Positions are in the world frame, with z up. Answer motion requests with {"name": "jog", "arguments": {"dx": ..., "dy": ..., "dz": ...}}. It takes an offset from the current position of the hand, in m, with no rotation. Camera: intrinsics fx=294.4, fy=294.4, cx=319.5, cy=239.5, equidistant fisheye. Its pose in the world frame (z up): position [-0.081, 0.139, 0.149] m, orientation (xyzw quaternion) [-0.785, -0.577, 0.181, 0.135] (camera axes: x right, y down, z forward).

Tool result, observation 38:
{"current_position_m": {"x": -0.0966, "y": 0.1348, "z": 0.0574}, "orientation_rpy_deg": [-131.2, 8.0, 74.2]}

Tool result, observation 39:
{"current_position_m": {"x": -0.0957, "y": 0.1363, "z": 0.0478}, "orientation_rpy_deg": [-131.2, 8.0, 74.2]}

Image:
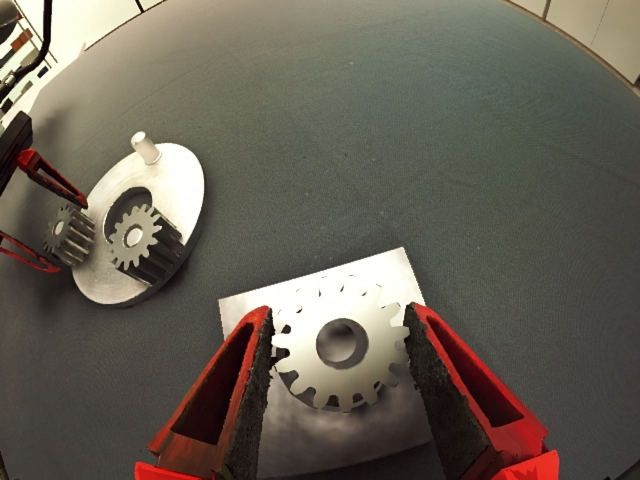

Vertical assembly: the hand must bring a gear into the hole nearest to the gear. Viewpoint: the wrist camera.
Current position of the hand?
{"x": -0.0957, "y": 0.1363, "z": 0.0478}

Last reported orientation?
[-131.2, 8.0, 74.2]

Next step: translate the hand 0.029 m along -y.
{"name": "jog", "arguments": {"dx": 0.0000, "dy": -0.0290, "dz": 0.0000}}
